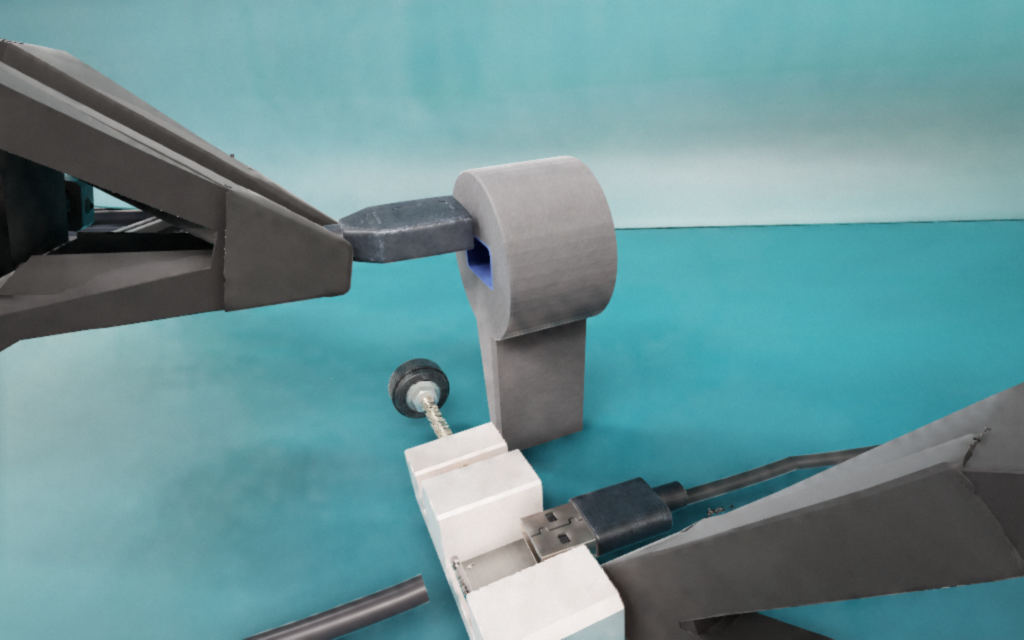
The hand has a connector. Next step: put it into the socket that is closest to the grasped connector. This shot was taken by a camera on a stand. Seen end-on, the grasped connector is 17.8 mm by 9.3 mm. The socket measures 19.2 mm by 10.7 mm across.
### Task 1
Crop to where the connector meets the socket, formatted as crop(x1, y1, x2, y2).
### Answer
crop(340, 140, 530, 330)
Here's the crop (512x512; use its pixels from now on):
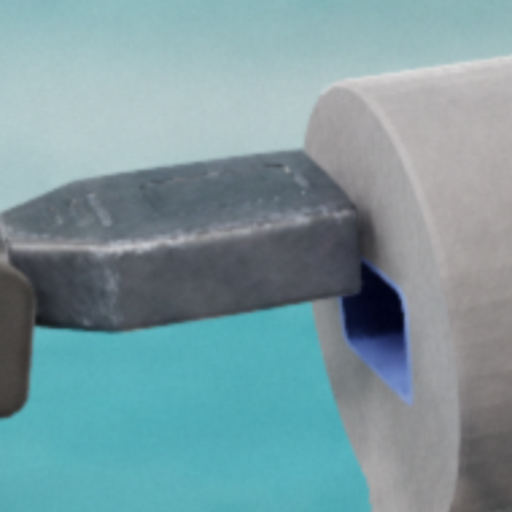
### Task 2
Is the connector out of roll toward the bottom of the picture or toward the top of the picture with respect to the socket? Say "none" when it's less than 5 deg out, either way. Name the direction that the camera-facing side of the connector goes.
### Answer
down
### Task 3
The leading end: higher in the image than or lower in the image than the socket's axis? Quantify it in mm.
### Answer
higher, 10.0 mm
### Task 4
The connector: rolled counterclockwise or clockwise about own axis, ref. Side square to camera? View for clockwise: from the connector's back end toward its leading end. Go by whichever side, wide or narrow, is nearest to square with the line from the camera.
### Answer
clockwise
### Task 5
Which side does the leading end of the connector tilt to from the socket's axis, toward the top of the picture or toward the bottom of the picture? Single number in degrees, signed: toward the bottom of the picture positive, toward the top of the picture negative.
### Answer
1
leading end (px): [334, 218]
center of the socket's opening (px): [371, 317]
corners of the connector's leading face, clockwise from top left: [303, 142], [363, 204], [366, 298], [308, 230]
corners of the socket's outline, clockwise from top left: [335, 239], [401, 293], [411, 402], [345, 339]
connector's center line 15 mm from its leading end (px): [180, 242]
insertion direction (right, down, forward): [0.92, -0.23, 0.32]
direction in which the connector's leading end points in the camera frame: [0.92, -0.21, 0.33]
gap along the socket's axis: 1.5 mm
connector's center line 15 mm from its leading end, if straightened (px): [180, 245]
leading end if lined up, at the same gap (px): [356, 320]
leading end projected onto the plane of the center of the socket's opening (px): [349, 215]
